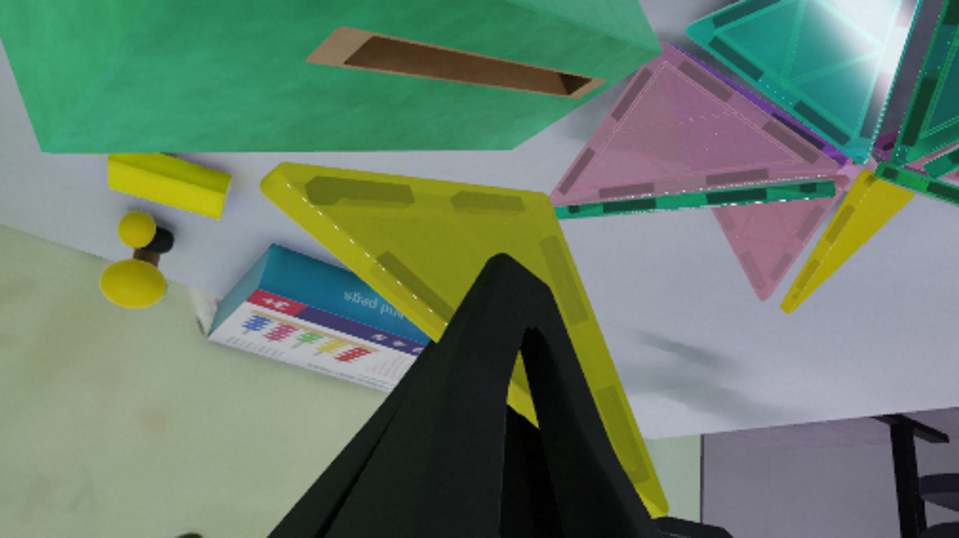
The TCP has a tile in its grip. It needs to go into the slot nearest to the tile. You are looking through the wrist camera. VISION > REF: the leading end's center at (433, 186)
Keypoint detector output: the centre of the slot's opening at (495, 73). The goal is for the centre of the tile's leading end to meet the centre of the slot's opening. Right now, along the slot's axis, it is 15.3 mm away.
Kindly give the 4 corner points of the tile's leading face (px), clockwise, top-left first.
(257, 177), (278, 159), (547, 191), (528, 202)
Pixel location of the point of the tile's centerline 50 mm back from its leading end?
(526, 453)
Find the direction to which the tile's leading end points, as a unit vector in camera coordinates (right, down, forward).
[-0.32, -0.92, 0.22]
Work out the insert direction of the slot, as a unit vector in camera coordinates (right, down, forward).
[-0.40, -0.91, 0.11]
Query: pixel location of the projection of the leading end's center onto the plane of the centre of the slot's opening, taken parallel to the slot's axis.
(401, 112)
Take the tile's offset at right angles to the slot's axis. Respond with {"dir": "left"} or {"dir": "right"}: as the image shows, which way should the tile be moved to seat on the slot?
{"dir": "right"}
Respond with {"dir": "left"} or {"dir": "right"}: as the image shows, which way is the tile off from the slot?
{"dir": "left"}
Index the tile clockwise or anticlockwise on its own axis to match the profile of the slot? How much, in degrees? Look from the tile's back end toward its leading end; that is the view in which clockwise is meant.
0.0 degrees
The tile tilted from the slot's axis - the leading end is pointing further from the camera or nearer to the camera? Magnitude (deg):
Further, 6.7 degrees
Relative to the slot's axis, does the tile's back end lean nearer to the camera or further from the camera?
Nearer
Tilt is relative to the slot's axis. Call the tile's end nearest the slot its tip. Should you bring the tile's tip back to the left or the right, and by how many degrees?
The left, 3.6°
